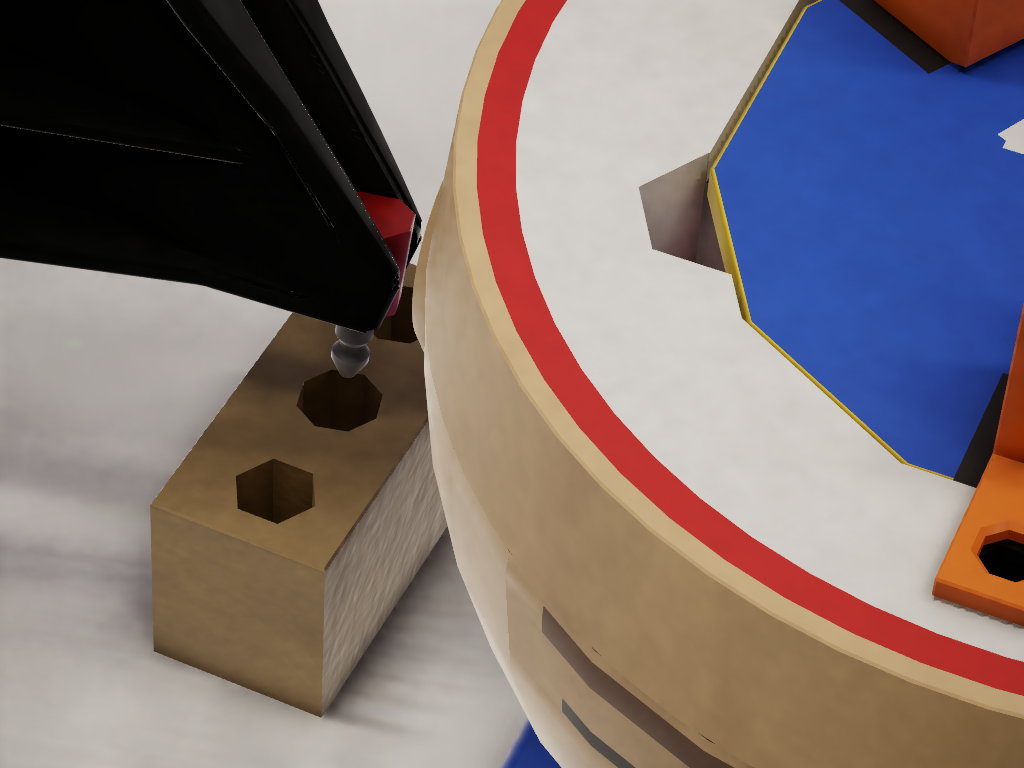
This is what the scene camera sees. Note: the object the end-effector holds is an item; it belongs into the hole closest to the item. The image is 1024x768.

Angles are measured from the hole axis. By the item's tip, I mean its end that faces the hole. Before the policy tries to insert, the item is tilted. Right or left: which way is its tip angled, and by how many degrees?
Left, 7 degrees
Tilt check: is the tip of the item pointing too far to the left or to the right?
left
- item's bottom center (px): [346, 374]
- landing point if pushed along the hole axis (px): [345, 426]
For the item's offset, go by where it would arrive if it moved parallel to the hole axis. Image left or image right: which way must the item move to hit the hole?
Image left
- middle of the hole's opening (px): [339, 400]
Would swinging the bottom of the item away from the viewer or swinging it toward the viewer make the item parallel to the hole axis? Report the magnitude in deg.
away, 8 deg
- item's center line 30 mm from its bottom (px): [373, 220]
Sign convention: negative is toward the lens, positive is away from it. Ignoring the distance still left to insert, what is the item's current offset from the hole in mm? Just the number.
-5.8
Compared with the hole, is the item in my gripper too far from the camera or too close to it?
It's too close to the camera.
